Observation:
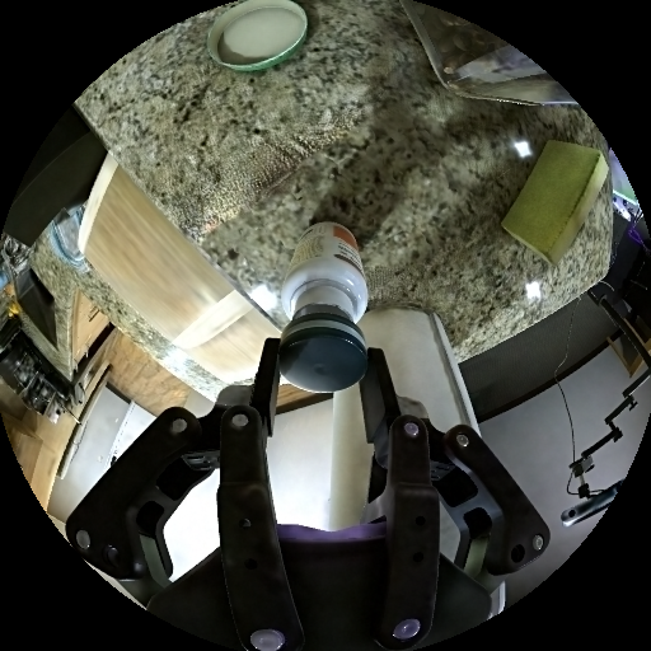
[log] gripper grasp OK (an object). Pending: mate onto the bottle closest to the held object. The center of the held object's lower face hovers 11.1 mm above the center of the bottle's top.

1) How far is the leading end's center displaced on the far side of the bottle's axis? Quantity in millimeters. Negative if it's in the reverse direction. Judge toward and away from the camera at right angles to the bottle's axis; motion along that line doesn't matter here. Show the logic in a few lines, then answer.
Leading end at (322, 346), bottle at (322, 327)
Gap along the axis ≈ 11.1 mm
Pushed straight on, it lands at (323, 330)
Its miss has a component of 2.3 px to the far side
Scale that way ≈ 1.49 px/mm
Offset = 2.3 / 1.49 = 1.5 mm
Answer: 1.5
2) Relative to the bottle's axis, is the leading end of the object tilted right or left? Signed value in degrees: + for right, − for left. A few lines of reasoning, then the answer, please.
Leading end at (322, 346)
10 mm back along its center line: (321, 362)
If it were straight, that would be at (321, 362)
The difference has a component of 0.1 px right
At about 2.29 px/mm, that's 0.1 / 2.29 = 0.0 mm
Its back end leans asin(0.0 / 10) = 0° that way
Answer: 0
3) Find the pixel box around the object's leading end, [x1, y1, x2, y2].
[280, 311, 365, 372]
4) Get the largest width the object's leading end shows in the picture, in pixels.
86 px
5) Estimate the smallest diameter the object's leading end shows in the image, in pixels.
61 px
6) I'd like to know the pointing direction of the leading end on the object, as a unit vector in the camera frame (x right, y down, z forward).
[0.03, -0.65, 0.76]
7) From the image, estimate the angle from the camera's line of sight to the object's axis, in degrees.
45°
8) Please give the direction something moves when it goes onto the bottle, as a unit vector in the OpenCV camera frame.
[0.03, -0.66, 0.75]
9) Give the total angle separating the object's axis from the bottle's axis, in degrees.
1°
